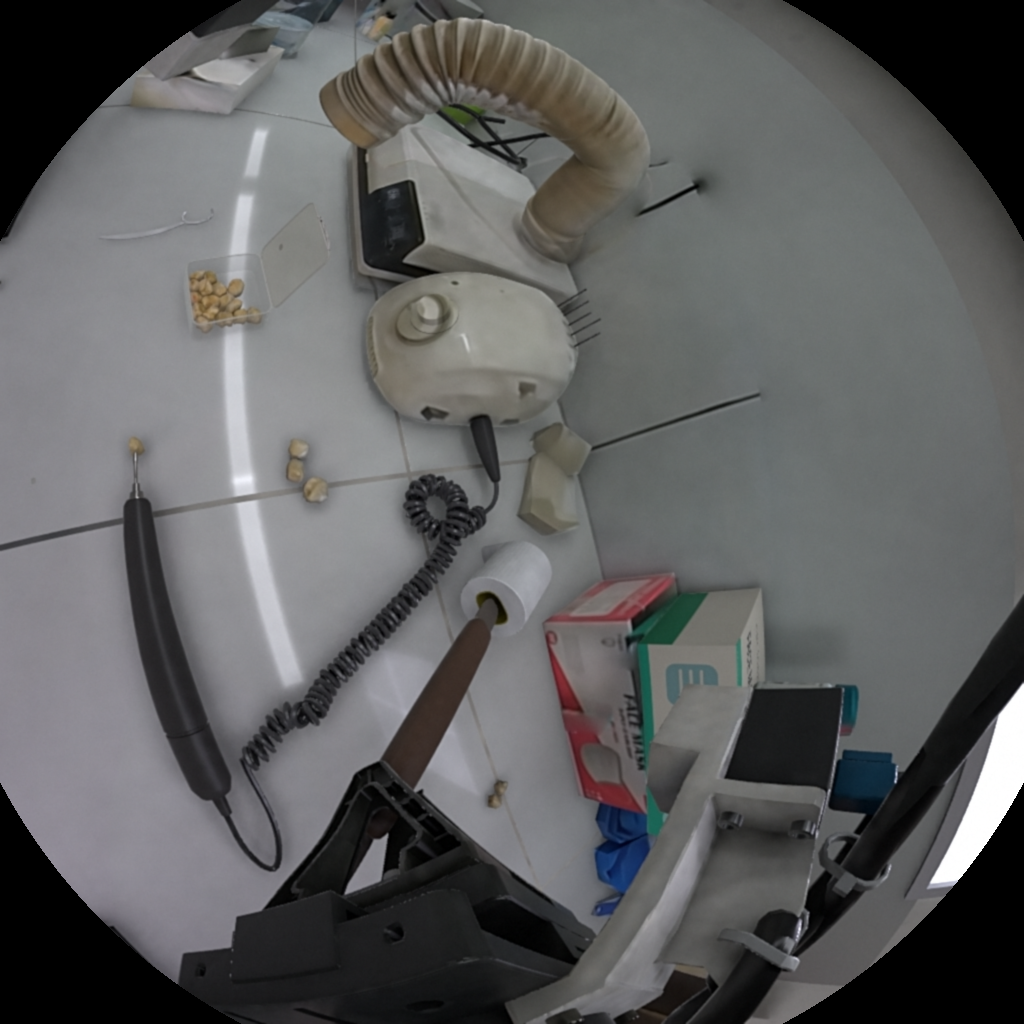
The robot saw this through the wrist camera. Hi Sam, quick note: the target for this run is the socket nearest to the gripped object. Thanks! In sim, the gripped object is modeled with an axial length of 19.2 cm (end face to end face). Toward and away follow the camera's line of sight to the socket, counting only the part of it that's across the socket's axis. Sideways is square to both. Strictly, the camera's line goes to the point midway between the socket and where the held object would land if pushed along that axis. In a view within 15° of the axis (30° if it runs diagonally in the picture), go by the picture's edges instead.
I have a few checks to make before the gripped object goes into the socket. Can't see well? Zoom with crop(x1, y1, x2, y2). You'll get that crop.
crop(420, 570, 550, 700)
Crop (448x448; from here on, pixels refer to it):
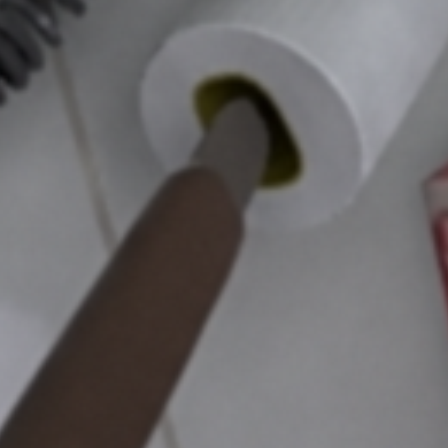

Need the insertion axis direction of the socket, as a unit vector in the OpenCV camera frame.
[0.37, -0.34, 0.86]

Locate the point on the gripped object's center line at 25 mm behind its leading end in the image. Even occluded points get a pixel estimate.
(207, 204)

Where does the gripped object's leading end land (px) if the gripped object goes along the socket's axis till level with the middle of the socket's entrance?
(261, 109)

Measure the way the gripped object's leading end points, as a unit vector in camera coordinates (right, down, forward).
[0.27, -0.37, 0.89]

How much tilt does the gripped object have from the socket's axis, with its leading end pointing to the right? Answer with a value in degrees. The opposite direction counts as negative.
-5

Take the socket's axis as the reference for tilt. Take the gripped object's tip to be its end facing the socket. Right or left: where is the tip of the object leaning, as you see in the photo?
left

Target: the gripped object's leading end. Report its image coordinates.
(256, 116)

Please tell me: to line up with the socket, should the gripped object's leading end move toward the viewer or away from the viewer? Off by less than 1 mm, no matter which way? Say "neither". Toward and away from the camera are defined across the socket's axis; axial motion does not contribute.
away
